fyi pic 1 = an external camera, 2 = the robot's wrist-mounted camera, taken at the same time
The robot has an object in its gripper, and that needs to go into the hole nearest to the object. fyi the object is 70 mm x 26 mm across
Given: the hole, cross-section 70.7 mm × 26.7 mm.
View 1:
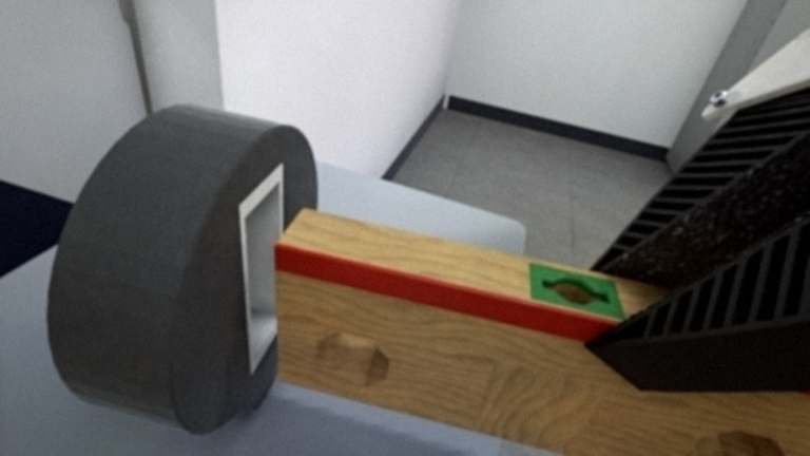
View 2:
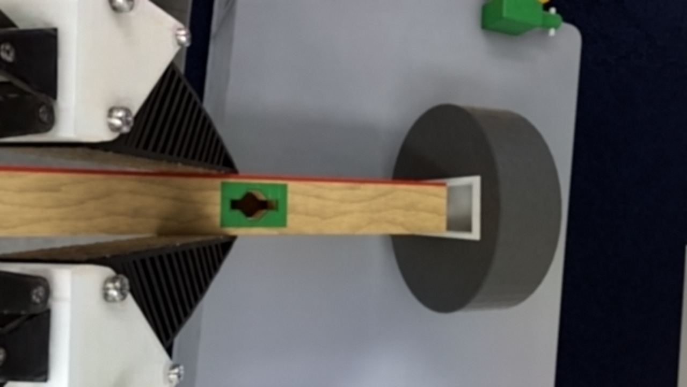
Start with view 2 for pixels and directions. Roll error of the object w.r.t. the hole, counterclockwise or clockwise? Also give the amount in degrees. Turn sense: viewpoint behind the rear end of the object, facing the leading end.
1° clockwise

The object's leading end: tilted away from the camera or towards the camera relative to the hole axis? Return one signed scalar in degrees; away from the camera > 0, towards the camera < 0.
1

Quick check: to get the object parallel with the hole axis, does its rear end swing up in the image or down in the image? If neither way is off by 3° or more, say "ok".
ok

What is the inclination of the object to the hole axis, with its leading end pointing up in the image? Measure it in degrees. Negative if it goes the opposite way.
0

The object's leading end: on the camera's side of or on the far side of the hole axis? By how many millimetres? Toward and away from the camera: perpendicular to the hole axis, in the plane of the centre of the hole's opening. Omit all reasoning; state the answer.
8.8 mm to the far side
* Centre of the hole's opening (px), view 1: (265, 275)
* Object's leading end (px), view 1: (290, 298)
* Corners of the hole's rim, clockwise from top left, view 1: (279, 180), (281, 316), (253, 361), (244, 218)
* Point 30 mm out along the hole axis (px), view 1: (340, 294)
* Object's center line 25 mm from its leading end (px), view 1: (351, 313)
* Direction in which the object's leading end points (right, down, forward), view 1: [-0.97, -0.21, 0.09]
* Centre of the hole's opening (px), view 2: (435, 207)
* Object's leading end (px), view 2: (411, 207)
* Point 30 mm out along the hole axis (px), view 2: (387, 206)
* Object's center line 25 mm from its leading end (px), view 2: (372, 206)
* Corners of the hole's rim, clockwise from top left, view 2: (405, 186), (472, 181), (472, 234), (404, 229)
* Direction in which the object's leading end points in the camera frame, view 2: [0.92, 0.02, 0.40]
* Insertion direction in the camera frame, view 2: [0.93, 0.03, 0.38]
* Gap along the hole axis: 10.0 mm
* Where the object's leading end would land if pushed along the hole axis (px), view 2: (427, 207)
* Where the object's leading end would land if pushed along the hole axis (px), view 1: (266, 292)
